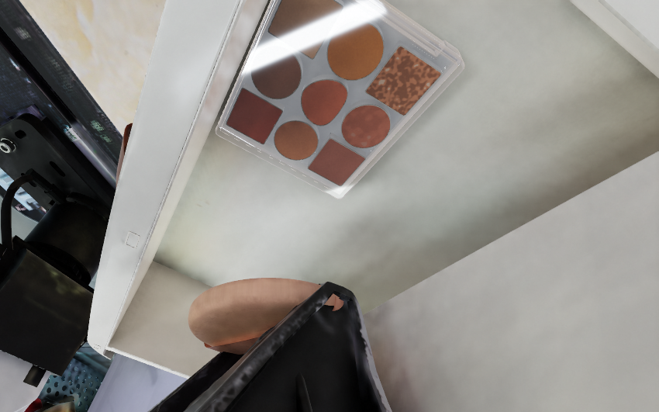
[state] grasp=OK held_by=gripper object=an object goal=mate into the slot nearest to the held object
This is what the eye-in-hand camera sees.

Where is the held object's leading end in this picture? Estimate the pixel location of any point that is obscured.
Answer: (272, 311)

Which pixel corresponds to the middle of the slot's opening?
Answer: (249, 290)

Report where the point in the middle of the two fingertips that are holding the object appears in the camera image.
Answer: (270, 312)

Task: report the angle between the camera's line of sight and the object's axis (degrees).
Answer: 67.5

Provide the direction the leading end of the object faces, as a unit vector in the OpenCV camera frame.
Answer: [0.02, -0.84, 0.54]

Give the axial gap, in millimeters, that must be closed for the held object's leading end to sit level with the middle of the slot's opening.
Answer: 10.6 mm

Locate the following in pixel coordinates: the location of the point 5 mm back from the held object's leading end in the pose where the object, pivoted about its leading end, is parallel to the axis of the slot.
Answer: (269, 323)

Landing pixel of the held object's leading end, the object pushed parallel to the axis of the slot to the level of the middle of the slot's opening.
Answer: (276, 287)

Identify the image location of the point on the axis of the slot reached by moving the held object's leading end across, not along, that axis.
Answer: (243, 314)

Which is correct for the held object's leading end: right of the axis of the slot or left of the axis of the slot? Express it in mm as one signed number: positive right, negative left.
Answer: 10.0

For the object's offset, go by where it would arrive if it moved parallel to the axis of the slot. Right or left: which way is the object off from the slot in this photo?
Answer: It's off to the right.

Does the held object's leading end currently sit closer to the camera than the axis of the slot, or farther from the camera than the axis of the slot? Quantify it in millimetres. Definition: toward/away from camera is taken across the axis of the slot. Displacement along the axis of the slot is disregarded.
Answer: 6.4 mm closer

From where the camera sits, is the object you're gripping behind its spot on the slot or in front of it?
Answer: In front

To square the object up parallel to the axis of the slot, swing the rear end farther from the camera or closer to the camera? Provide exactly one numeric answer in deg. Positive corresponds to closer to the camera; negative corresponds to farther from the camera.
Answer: 7.3

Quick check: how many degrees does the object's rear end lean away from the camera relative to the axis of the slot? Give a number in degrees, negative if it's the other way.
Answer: 7.3

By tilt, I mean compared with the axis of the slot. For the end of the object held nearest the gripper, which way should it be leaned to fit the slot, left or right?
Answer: left

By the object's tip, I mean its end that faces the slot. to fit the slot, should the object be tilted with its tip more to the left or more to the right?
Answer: right
